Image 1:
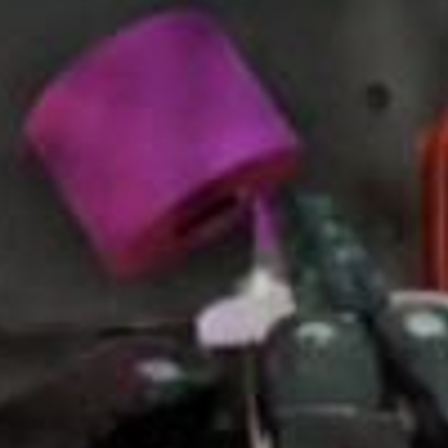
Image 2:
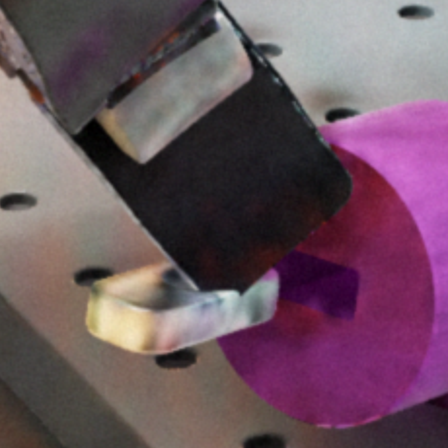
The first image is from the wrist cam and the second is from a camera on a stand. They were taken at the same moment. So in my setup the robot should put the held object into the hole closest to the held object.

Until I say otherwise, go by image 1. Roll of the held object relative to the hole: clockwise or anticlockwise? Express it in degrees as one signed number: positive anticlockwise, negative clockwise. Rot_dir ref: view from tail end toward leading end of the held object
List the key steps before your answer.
Across its leading end, its midline runs from (220, 288) to (274, 257)
Matched to the hole, that would run from (220, 289) to (275, 257)
So it's rolled about 2° clockwise
Final answer: -2
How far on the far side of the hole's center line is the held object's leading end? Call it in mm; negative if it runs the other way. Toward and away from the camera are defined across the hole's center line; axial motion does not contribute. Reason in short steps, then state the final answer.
Image 1: leading end at (248, 273), hole at (209, 213)
Image 2: leading end at (252, 280), hole at (314, 282)
Let g be the gap along the axis, d the offset away from image 1's camera, and s the offset to the right in image 1
s ≈ -0.1 mm
In image 1 it looks 10.9 mm out along the axis: 0.97 g + 0.22 d = 10.9
In image 2 it looks -2.6 mm across the axis (down is positive): 0.96 d + 0.27 s = -2.6
Solving: g = 11.8 mm, d = -2.7 mm
Final answer: -2.7
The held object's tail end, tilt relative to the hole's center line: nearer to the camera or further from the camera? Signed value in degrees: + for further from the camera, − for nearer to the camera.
0
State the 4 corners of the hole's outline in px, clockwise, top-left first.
(176, 226), (245, 186), (240, 200), (173, 239)
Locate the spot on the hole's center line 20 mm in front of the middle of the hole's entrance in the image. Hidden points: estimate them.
(278, 319)
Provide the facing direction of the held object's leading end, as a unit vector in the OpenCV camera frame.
[-0.49, -0.81, 0.32]
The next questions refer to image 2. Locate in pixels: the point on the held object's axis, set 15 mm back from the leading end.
(172, 304)
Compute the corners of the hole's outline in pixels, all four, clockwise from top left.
(274, 243), (360, 271), (354, 323), (269, 293)
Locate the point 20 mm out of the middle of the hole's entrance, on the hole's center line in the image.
(212, 316)
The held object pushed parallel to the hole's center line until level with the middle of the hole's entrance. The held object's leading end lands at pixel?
(311, 261)
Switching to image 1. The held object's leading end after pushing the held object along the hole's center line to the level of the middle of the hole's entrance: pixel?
(206, 210)
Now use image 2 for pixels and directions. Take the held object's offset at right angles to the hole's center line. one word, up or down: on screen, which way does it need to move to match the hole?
down
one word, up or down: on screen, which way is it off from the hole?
up
